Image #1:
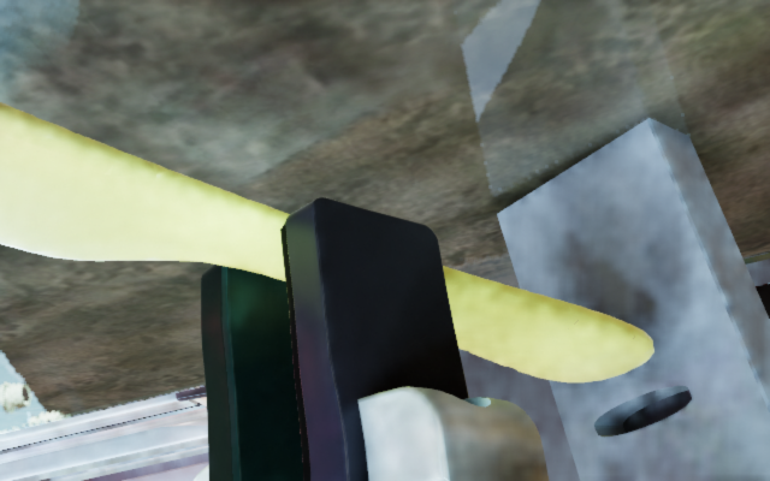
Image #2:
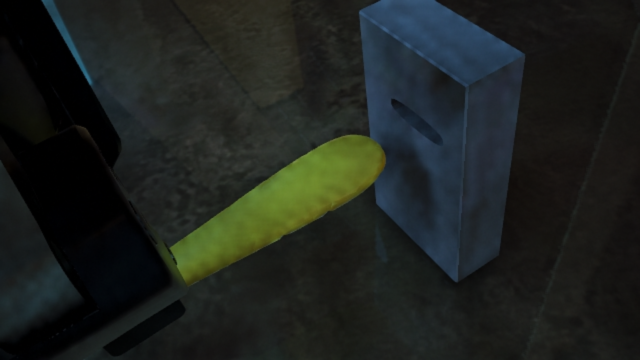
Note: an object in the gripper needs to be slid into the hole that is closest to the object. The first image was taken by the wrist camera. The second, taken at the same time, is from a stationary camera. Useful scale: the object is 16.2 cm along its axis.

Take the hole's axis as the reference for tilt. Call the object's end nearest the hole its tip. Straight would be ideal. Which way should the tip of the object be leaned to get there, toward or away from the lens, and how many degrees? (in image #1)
Away from the lens, 2°

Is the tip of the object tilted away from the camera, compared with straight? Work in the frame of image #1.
No

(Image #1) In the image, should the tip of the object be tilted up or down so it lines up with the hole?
up

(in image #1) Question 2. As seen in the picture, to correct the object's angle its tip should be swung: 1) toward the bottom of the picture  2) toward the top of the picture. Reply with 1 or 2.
2

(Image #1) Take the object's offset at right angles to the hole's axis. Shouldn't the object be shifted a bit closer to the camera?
No

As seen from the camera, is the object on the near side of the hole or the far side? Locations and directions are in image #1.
near

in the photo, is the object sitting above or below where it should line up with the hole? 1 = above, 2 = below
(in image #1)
1

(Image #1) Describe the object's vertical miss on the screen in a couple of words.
Too far up

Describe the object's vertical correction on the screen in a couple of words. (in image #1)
Move it down
